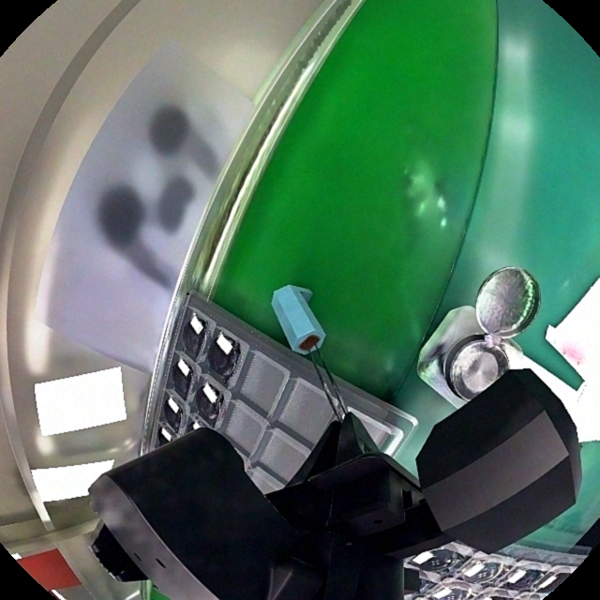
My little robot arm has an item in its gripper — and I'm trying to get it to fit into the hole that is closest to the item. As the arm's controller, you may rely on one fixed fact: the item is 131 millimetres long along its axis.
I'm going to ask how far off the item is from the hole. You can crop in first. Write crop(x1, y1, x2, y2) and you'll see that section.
crop(250, 310, 350, 410)
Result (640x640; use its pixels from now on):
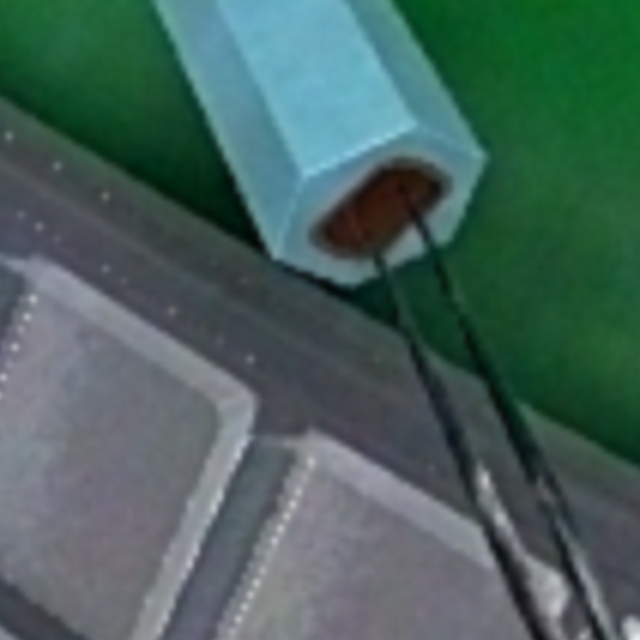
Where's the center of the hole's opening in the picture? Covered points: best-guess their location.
(381, 210)
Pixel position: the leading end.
(379, 197)
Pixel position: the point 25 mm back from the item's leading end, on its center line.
(461, 378)
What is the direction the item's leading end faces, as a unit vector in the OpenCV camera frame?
[-0.33, -0.69, 0.65]
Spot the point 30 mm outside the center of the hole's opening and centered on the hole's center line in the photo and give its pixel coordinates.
(488, 411)
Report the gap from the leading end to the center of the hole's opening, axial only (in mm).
1.1
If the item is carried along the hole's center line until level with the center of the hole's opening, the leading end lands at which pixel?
(376, 190)
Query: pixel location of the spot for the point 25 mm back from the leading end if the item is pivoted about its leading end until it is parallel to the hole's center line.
(469, 364)
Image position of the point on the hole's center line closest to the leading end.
(385, 218)
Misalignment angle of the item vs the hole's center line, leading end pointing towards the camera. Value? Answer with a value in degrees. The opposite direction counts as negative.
+5
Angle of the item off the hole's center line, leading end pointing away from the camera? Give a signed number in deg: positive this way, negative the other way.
-5
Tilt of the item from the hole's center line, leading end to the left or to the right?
right
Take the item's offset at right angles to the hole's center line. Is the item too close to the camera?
Yes.
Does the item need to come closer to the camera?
No.
